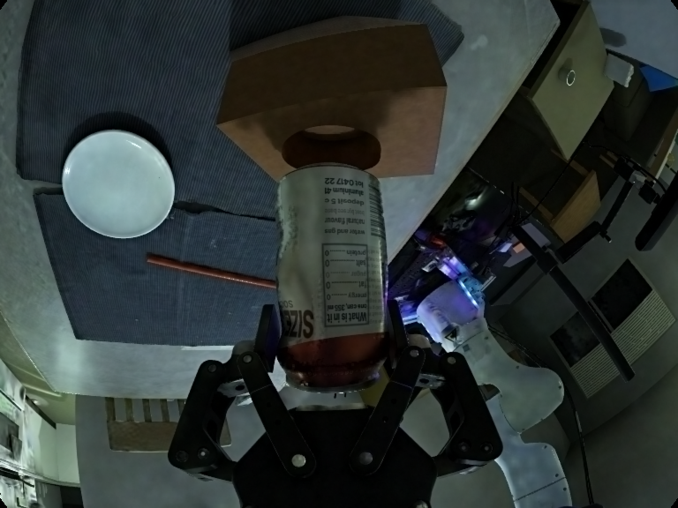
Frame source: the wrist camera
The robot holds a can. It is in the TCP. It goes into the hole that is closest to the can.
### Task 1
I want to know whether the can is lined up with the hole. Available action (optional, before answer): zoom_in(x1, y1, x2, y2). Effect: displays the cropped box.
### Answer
zoom_in(90, 40, 510, 460)
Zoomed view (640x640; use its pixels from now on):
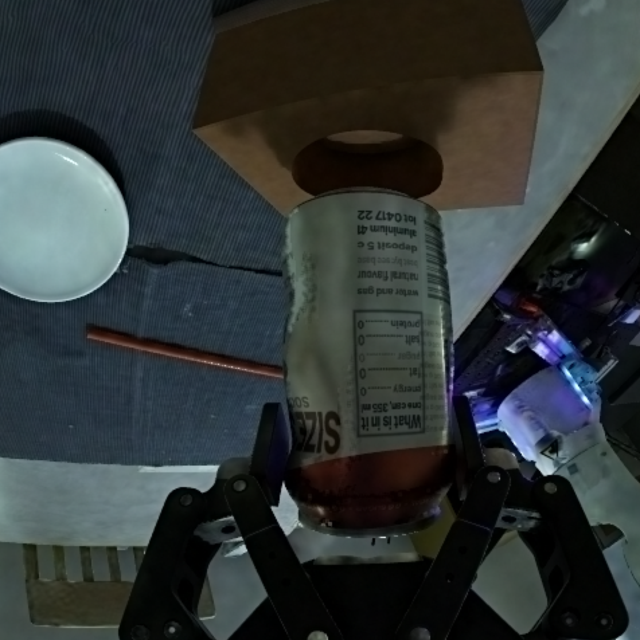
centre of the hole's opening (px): [370, 174]
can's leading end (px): [367, 213]
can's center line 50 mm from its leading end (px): [369, 332]
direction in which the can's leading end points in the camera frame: [-0.02, -0.99, 0.15]
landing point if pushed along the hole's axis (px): [367, 166]
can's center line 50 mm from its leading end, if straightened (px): [368, 332]

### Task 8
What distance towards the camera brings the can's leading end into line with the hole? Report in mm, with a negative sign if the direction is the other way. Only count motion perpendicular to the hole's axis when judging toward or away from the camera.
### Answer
-7.3

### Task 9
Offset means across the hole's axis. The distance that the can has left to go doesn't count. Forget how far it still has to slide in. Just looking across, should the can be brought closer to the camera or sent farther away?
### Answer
farther away

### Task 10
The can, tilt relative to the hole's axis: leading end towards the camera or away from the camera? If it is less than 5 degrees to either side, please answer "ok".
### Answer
ok
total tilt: 1 degree
